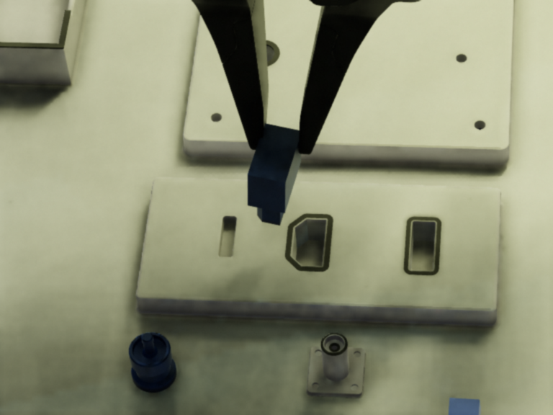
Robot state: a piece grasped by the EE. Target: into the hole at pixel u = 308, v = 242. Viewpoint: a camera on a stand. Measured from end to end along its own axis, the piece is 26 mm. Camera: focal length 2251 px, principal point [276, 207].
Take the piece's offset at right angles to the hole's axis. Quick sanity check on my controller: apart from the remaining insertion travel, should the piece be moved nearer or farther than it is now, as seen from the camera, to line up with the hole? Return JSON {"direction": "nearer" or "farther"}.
{"direction": "nearer"}
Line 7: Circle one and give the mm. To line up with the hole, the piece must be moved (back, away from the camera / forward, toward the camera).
Forward, toward the camera, 2 mm
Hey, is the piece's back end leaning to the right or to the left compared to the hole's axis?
right
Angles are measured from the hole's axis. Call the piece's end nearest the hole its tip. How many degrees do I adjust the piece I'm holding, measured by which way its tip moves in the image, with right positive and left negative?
4°
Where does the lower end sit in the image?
[274, 202]
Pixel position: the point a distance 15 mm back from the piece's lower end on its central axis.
[274, 174]
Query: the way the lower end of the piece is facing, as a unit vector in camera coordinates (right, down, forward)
[-0.01, 0.59, 0.81]
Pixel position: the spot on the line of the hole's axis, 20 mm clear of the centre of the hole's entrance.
[305, 205]
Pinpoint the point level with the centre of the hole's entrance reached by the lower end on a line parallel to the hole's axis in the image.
[278, 240]
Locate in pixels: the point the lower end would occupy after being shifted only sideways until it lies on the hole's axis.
[305, 204]
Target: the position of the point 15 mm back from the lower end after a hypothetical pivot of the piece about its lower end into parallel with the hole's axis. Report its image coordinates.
[271, 174]
